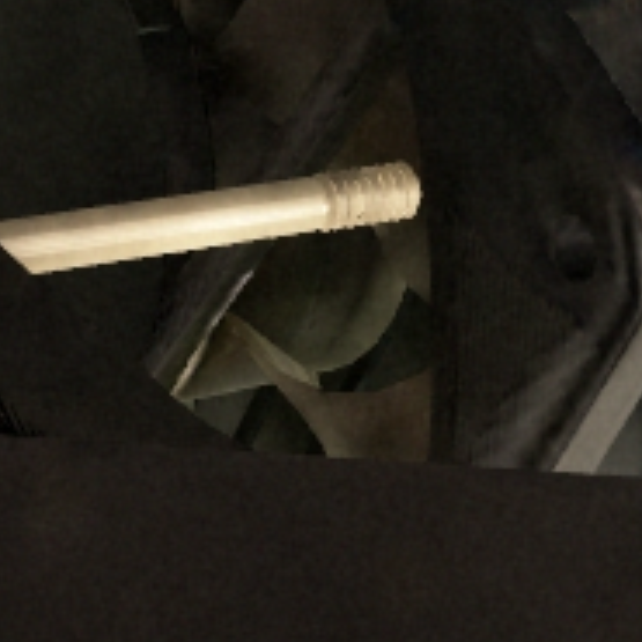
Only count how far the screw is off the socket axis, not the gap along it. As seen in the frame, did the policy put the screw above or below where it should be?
Above
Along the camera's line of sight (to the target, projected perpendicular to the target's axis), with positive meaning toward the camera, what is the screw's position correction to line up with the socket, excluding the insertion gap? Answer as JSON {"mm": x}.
{"mm": 3}
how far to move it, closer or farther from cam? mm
closer, 3 mm
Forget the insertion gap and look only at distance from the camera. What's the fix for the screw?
Move it toward the camera.
